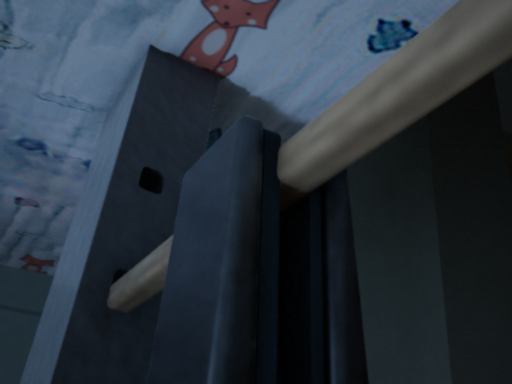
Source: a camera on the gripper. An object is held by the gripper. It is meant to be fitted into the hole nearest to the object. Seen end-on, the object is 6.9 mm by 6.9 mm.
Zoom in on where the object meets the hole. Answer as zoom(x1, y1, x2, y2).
zoom(40, 210, 180, 350)
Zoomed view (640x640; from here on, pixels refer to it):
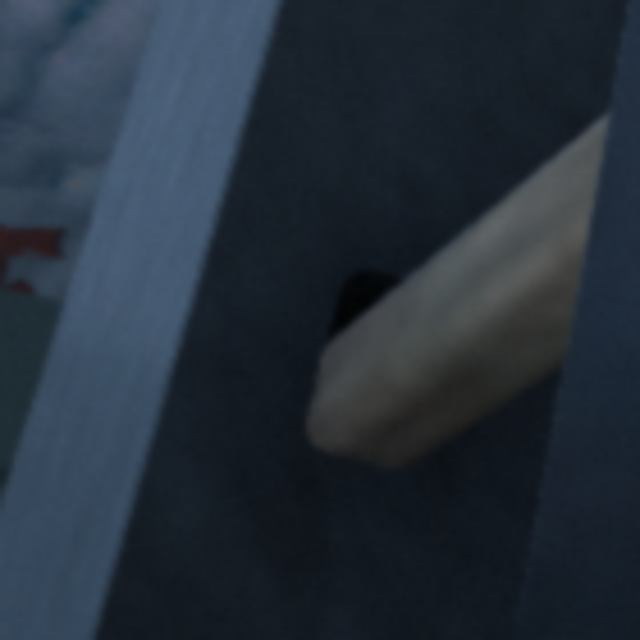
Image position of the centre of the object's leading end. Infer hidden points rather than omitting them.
(360, 411)
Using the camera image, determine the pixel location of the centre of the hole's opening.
(392, 340)
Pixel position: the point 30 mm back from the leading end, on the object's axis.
(550, 270)
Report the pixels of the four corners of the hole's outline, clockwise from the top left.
(348, 262), (466, 299), (437, 418), (316, 382)
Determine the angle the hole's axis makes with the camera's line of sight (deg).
23 degrees
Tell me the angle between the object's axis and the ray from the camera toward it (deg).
22 degrees
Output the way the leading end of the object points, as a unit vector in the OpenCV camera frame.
[-0.50, 0.38, 0.78]
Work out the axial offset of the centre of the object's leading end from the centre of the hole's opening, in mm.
7 mm
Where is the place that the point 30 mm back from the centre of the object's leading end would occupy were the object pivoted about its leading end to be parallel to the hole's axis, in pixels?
(554, 273)
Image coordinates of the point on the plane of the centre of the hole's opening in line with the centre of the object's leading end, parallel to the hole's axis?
(322, 438)
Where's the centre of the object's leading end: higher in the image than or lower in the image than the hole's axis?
lower
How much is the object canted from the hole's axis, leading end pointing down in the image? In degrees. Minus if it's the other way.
0
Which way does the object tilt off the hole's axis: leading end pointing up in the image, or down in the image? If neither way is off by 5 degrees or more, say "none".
none
